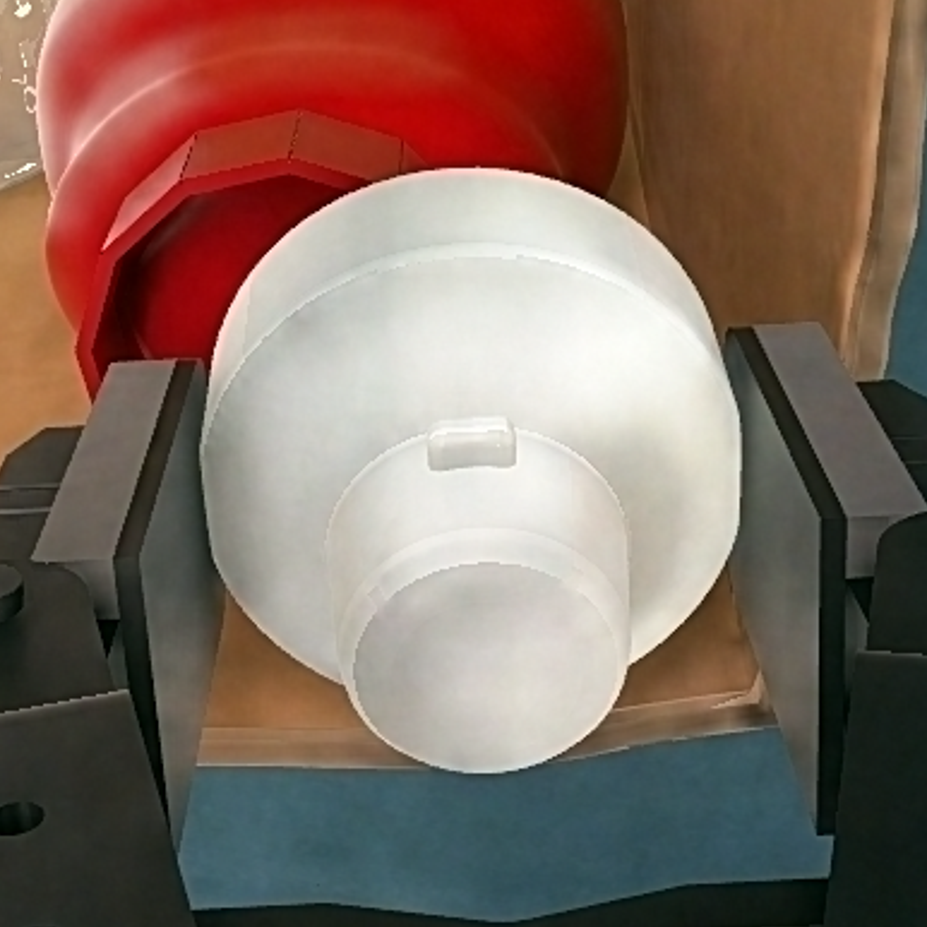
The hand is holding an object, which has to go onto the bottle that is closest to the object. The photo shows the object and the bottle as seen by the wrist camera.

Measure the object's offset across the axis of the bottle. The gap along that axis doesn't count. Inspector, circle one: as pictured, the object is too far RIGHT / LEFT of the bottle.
Right
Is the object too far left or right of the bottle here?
right
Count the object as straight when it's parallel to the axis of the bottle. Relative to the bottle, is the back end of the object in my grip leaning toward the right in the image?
Yes
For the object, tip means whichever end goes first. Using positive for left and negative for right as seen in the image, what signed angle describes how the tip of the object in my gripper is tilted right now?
2°
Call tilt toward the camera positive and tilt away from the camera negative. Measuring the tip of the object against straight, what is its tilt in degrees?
+5°
